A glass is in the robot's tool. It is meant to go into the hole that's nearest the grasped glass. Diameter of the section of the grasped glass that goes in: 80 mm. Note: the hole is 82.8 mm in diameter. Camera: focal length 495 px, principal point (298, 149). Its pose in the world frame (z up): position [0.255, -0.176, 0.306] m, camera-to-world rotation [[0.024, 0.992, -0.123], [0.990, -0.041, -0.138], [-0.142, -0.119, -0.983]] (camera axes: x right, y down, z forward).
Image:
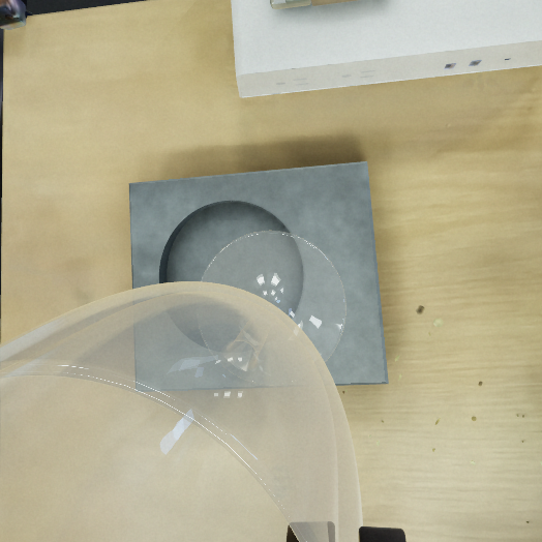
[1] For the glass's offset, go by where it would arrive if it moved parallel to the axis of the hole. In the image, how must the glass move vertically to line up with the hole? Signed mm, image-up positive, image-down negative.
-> +15 mm
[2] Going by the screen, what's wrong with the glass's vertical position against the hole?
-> It's low
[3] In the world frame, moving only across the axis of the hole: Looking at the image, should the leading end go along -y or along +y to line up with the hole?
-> -y
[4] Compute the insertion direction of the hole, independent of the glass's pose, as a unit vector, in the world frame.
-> [0.00, 0.00, -1.00]
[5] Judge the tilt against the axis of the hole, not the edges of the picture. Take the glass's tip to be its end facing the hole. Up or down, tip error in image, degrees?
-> Up 1.9°
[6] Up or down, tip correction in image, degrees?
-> Down 1.9°
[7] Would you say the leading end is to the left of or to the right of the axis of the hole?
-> right
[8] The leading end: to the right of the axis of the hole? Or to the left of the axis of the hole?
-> right
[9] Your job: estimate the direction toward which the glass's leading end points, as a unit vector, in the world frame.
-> [-0.04, -0.06, -1.00]
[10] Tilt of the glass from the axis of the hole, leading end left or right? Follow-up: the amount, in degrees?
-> 3.5° left
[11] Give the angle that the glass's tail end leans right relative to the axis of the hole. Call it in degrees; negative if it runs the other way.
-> 3.5
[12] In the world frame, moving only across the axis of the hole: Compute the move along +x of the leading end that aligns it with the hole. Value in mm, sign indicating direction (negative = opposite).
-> -15
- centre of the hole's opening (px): (229, 275)
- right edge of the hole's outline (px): (303, 276)
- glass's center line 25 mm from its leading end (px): (263, 318)
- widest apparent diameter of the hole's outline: 152 px
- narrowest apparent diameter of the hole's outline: 144 px
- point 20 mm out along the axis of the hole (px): (219, 280)
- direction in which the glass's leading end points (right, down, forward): [0.08, 0.09, 0.99]
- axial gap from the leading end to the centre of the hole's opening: 7 mm
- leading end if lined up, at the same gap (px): (226, 276)
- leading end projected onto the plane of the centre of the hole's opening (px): (273, 304)
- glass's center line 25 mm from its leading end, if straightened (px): (260, 316)
